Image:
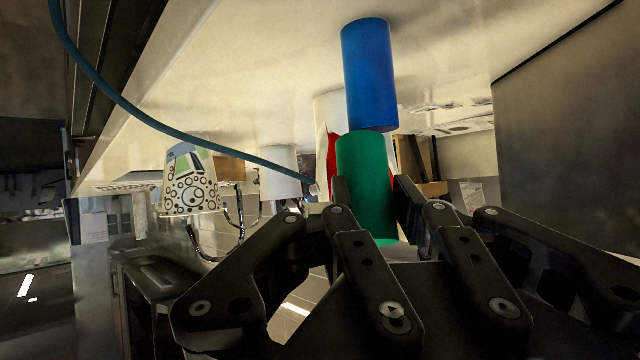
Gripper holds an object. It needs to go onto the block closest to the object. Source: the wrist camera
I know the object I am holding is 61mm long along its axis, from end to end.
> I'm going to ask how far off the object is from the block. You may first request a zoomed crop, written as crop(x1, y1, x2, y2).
crop(270, 80, 450, 260)
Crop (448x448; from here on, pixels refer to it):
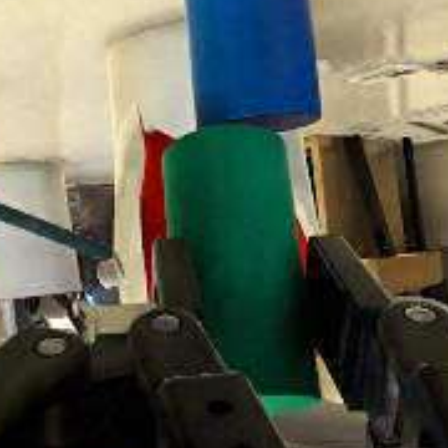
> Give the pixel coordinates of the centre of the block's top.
(258, 126)
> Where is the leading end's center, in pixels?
(223, 153)
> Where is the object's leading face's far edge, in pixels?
(227, 179)
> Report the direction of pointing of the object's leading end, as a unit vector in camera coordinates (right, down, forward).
[-0.05, -0.93, 0.35]
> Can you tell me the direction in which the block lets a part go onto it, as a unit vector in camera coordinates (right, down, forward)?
[-0.09, -1.00, 0.02]
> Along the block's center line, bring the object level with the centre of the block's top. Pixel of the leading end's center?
(221, 130)
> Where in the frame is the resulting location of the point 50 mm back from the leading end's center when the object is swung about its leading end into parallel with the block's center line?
(242, 361)
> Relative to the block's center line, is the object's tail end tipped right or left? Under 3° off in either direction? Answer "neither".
neither
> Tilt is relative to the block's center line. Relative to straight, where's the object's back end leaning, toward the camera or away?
It's leaning toward the camera.
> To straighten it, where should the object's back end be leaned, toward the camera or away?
It should be leaned away from the camera.
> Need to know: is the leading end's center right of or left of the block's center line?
Left
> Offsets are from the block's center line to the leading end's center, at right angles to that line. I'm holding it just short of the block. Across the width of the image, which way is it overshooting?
To the left.
